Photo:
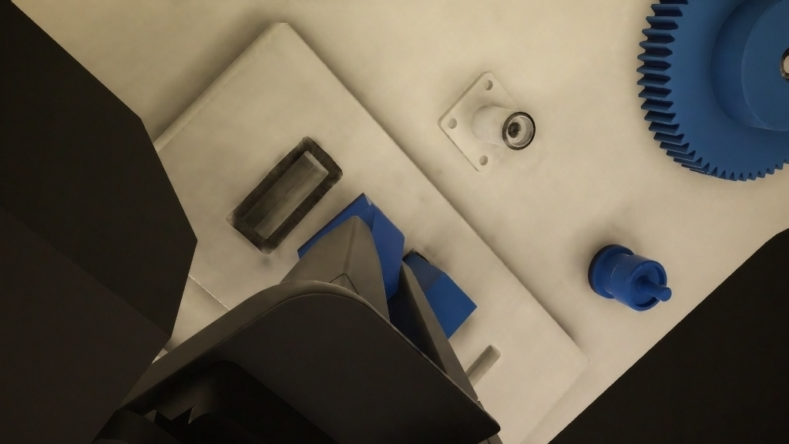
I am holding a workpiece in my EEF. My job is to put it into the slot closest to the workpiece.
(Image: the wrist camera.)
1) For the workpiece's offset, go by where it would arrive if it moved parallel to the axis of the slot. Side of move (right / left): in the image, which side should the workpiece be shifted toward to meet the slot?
Left
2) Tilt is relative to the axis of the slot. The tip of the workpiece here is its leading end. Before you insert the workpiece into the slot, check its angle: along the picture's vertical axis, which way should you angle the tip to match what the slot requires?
Down
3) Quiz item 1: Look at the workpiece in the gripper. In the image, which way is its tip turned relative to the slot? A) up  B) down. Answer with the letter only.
A
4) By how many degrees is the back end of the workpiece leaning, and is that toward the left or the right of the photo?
11°, toward the left.
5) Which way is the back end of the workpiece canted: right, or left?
It's canted left.
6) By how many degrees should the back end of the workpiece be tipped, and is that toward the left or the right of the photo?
11°, toward the right.
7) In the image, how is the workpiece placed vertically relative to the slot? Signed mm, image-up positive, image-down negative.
-8 mm
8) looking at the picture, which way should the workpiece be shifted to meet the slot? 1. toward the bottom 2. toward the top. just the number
2
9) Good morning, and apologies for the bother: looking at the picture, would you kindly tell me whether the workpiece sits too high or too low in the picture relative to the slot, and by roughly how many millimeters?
Too low, by 8 mm
